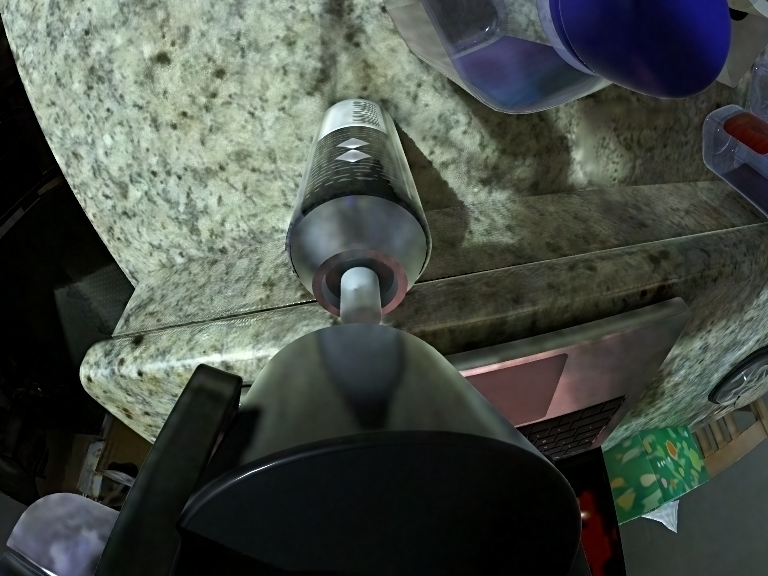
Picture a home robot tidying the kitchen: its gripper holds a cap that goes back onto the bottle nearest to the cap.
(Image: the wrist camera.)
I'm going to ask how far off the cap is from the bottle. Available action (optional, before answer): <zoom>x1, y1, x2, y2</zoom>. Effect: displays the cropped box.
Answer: <zoom>160, 156, 580, 576</zoom>
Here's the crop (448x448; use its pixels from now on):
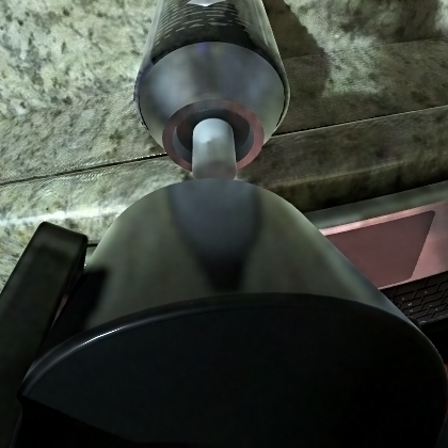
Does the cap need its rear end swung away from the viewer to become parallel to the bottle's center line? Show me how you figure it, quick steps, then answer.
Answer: If it were straight, the cap would be seen about 66° from end-on
It's seen about 29° from end-on
Its rear end leans 66 - 29 = 37° toward the viewer, so its leading end points away from the viewer
Answer: yes
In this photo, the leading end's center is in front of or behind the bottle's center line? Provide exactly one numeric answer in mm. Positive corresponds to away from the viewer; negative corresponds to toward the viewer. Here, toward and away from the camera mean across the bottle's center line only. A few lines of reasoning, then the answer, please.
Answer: Leading end at x=211, y=296, bottle at x=214, y=176
Gap along the axis ≈ 34.6 mm
Pushed straight on, it lands at x=207, y=175
Its miss has a component of 0.9 px toward the viewer
Scale that way ≈ 2.51 px/mm
Offset = 0.9 / 2.51 = 0.4 mm
Answer: -0.4
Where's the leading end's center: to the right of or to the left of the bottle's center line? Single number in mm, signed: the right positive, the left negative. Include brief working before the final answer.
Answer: Leading end at x=211, y=296, bottle at x=214, y=176
Gap along the axis ≈ 34.6 mm
Pushed straight on, it lands at x=207, y=175
Its miss has a component of 7.0 px to the left
Scale that way ≈ 3.76 px/mm
Offset = 7.0 / 3.76 = 1.9 mm
Answer: -1.9
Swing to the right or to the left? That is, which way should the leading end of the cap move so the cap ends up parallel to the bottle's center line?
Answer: right
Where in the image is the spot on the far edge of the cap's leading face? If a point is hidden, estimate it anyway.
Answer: x=221, y=385
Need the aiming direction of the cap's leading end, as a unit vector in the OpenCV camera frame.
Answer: [-0.13, -0.10, 0.99]
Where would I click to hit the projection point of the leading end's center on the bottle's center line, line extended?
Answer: x=220, y=296
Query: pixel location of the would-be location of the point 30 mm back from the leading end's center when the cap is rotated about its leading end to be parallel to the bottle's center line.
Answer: x=219, y=438
